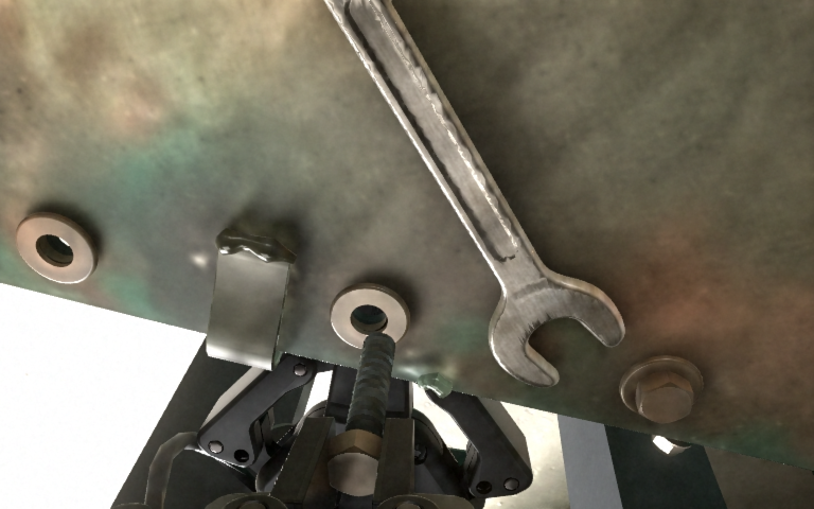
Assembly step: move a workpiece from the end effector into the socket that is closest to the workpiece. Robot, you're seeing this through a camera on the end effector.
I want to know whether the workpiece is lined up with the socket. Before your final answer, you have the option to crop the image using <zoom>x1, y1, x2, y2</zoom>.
<zoom>280, 250, 480, 450</zoom>
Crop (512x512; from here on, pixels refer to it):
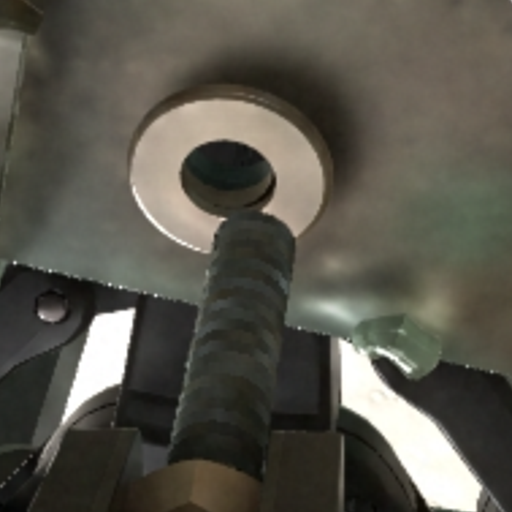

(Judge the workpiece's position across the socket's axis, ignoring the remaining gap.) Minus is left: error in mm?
4 mm

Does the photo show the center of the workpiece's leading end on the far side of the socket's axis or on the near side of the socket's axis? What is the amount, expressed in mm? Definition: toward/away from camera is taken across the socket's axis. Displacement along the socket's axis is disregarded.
0 mm
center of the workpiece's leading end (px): x=255, y=239
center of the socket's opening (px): x=228, y=179
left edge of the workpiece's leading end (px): x=214, y=230
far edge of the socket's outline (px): x=220, y=217
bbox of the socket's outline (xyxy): [180, 139, 276, 218]
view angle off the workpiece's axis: 39°
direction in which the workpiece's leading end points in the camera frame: [0.08, -0.52, 0.85]
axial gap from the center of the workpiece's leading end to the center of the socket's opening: 9 mm
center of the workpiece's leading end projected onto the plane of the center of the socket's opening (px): x=265, y=189
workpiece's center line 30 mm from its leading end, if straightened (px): x=216, y=437
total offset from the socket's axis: 4 mm
